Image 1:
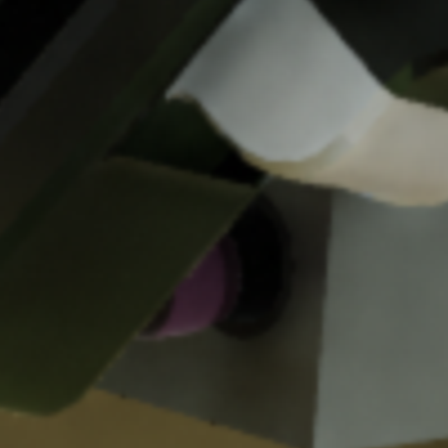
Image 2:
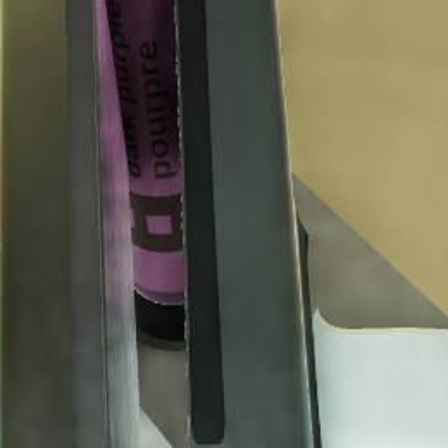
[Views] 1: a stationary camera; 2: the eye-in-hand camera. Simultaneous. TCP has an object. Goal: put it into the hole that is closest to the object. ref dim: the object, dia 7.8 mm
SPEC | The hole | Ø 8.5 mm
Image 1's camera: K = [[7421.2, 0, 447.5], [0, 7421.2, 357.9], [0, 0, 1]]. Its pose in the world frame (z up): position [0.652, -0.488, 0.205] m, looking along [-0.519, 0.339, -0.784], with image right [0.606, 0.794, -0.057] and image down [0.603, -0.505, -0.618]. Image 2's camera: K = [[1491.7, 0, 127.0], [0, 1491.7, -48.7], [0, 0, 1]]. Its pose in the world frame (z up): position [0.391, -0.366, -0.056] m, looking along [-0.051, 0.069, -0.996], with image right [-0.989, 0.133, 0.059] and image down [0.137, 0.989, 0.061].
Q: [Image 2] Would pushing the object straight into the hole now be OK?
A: Yes. It's lined up and straight, so slide it straight in.
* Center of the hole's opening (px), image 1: (238, 260)
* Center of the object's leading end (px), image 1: (206, 270)
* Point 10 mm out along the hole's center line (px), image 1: (128, 273)
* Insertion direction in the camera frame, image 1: [0.70, -0.09, 0.71]
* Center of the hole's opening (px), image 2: (178, 299)
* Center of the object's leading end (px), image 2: (173, 272)
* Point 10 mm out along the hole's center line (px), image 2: (170, 215)
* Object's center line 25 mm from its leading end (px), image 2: (147, 35)
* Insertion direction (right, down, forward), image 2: [0.08, 0.80, 0.59]
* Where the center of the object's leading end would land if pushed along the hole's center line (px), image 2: (175, 295)
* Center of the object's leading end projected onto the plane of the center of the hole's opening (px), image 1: (237, 266)
